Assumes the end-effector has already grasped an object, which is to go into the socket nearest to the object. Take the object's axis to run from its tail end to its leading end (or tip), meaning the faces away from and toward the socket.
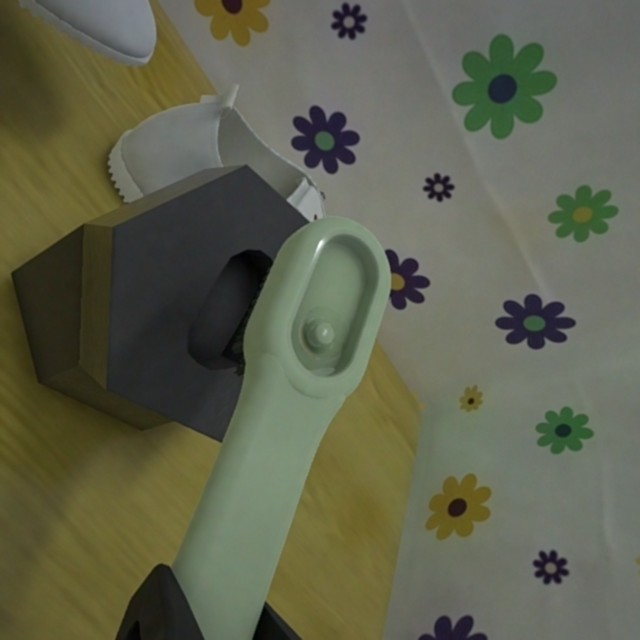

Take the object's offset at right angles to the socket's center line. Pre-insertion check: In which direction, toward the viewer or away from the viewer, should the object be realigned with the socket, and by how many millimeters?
Away from the viewer, 2.9 mm
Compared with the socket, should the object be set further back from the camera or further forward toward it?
Further back
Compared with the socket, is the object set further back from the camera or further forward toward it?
Further forward
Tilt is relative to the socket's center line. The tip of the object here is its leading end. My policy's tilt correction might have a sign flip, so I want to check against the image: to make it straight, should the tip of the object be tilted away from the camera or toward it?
The tip should be tilted toward the camera.
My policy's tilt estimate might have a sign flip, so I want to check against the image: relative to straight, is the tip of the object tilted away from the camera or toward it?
The tip is tilted away from the camera.
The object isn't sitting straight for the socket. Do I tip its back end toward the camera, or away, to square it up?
Away
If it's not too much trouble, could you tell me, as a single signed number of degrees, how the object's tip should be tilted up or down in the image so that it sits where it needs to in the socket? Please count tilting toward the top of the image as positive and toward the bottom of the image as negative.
+19°
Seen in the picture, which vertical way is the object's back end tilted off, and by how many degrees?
Up, 19°
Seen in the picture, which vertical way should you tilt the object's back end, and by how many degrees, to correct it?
Down, 19°
